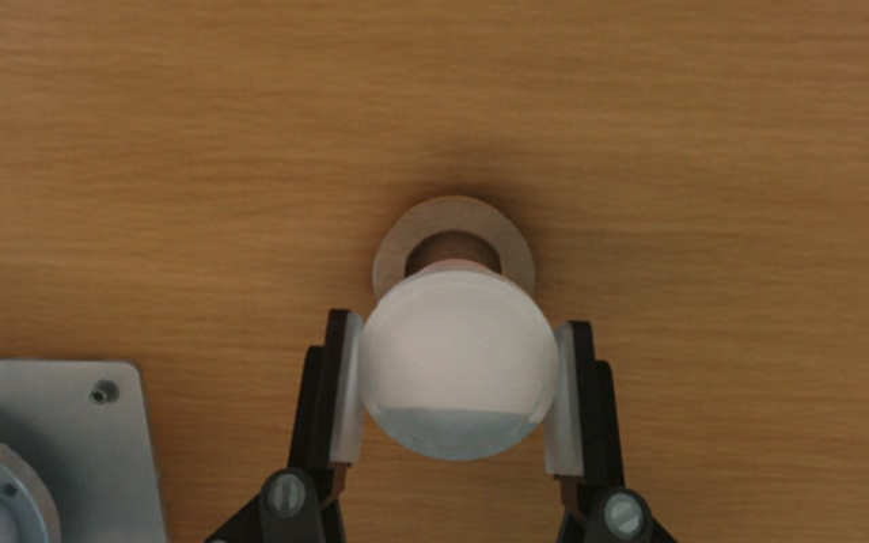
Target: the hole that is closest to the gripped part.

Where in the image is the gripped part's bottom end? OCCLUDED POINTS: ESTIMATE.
(455, 315)

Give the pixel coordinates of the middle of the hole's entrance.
(453, 281)

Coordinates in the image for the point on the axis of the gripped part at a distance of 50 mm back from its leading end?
(456, 370)

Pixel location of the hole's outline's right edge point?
(506, 279)

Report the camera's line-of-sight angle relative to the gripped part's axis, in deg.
18°

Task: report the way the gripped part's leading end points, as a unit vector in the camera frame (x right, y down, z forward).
[0.04, -0.21, 0.98]

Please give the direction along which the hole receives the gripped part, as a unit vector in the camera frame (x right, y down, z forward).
[0.03, -0.23, 0.97]

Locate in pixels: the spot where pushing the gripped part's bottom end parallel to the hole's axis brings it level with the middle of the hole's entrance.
(454, 290)

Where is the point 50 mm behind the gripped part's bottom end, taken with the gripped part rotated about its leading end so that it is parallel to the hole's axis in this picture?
(458, 374)

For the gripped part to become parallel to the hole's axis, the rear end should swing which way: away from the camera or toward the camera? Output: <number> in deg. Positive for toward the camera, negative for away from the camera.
-1

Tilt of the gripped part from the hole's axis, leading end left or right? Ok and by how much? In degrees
Right, 1°

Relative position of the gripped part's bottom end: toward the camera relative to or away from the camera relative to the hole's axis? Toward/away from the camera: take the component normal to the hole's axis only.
Away

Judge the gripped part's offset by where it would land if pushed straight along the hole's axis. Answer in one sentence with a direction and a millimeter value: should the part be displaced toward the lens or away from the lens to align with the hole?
It should be displaced 4.4 mm toward the lens.
